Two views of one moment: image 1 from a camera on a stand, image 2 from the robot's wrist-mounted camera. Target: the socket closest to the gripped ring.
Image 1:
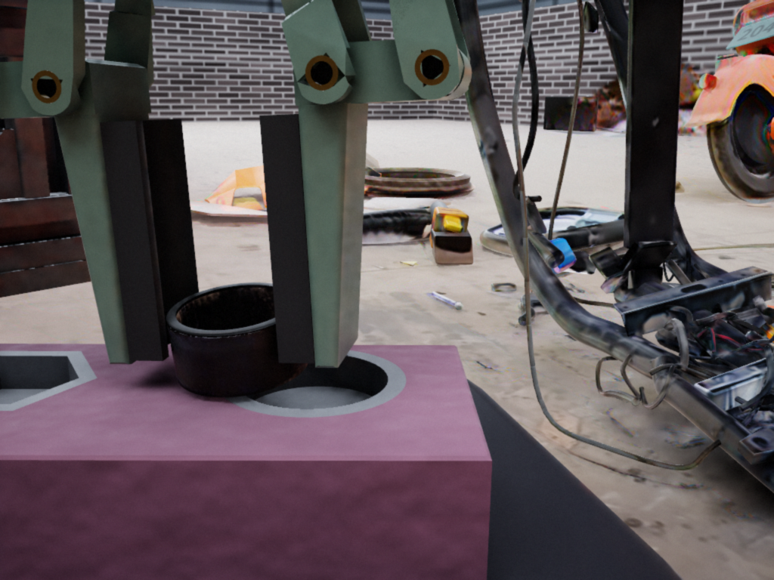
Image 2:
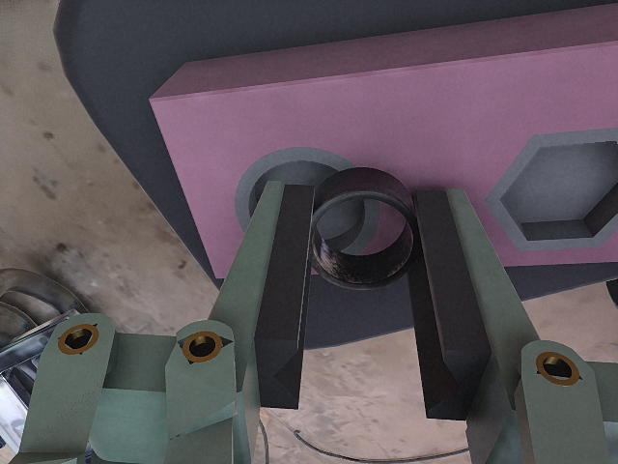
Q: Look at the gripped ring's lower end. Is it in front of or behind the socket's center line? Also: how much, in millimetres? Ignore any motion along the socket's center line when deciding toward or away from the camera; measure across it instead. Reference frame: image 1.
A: behind, 3 mm
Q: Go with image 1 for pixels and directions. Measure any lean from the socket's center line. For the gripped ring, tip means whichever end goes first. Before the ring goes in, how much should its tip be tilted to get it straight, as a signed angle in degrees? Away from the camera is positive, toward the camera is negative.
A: -6°
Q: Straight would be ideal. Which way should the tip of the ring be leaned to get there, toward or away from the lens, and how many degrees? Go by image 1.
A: Toward the lens, 6°
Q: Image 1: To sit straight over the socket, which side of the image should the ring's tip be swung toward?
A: Left
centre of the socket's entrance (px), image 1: (313, 378)
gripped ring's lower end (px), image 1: (243, 364)
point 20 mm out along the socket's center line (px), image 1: (311, 293)
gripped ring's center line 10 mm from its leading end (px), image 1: (237, 324)
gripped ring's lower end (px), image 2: (360, 217)
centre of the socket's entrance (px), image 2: (306, 212)
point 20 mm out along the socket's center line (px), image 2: (296, 257)
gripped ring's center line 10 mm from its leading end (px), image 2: (361, 235)
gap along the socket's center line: 3 mm
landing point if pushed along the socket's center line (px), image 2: (360, 210)
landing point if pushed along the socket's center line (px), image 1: (244, 377)
